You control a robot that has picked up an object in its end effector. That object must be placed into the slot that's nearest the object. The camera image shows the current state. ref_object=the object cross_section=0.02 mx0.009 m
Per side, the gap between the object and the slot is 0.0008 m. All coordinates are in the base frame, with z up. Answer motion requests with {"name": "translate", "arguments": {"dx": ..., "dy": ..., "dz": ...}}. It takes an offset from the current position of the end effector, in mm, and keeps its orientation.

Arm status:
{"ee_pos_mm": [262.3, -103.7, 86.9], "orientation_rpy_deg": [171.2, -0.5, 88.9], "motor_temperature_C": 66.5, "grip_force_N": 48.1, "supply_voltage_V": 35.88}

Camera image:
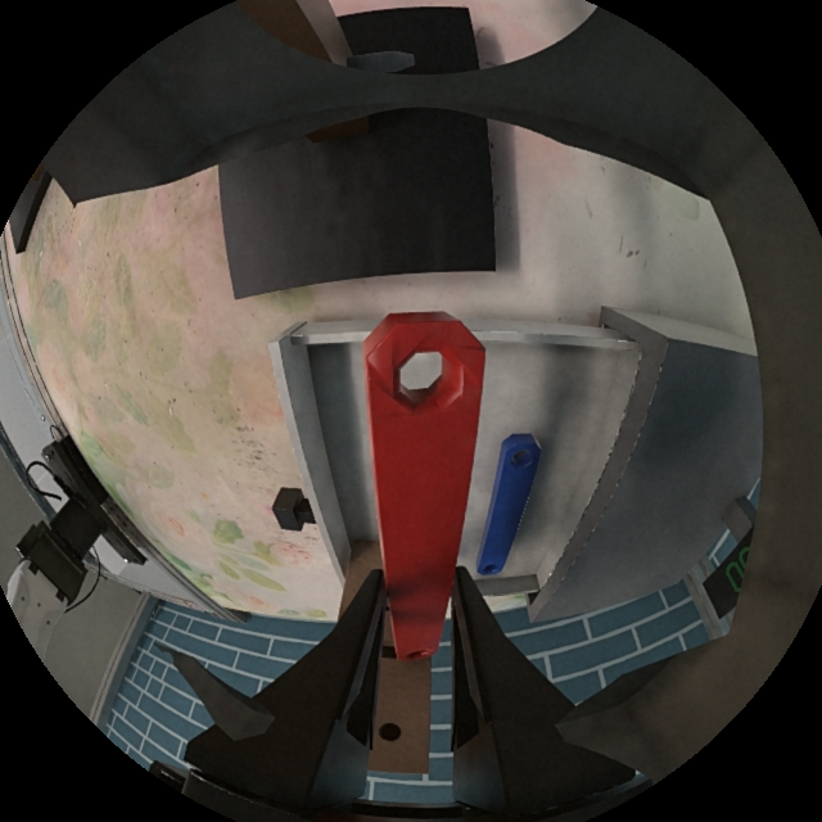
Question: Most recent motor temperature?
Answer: 66.5 C

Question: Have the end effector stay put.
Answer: {"name": "translate", "arguments": {"dx": 0.0, "dy": 0.0, "dz": 0.0}}
